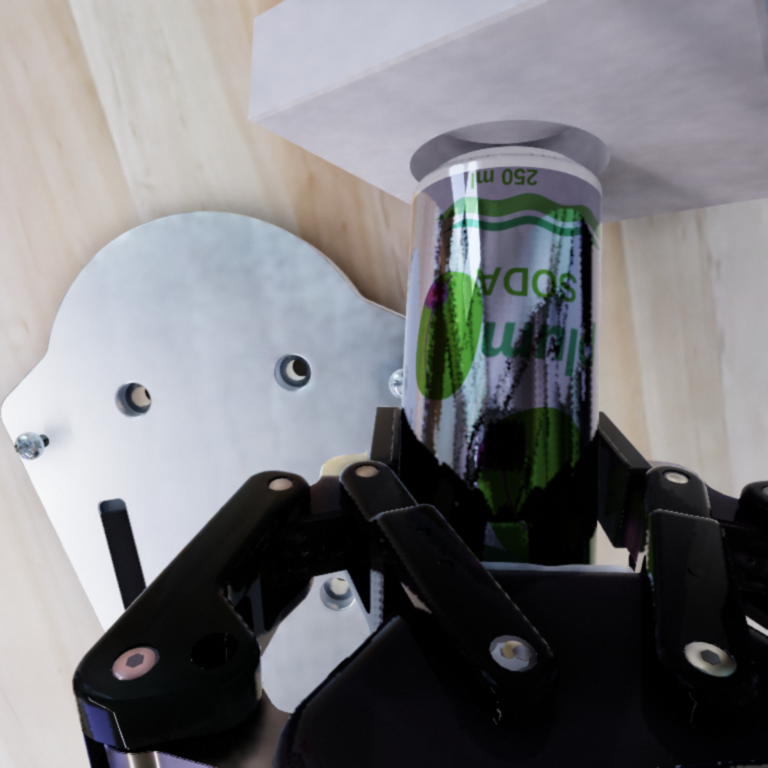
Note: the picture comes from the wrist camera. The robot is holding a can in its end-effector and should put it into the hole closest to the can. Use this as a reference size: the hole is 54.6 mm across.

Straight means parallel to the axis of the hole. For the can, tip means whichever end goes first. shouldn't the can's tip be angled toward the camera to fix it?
yes
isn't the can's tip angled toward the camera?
no
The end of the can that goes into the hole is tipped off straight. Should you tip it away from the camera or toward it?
toward
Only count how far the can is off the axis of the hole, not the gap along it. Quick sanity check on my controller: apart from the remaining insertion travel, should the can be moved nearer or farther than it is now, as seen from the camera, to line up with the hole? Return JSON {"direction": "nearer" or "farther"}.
{"direction": "nearer"}
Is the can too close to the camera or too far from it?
Too far
